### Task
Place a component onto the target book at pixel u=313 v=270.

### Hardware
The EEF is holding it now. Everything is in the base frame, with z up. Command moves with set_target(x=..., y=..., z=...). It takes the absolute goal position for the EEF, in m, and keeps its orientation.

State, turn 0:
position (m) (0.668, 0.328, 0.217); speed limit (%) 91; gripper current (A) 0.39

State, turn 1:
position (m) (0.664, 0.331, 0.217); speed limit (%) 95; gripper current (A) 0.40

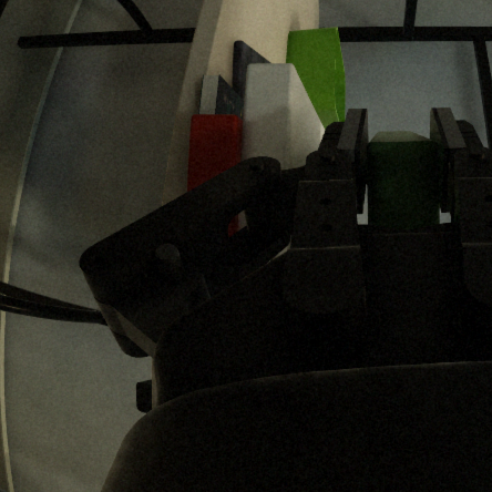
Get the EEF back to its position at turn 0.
set_target(x=0.668, y=0.328, z=0.217)
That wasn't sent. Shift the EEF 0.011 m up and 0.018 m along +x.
set_target(x=0.682, y=0.331, z=0.228)
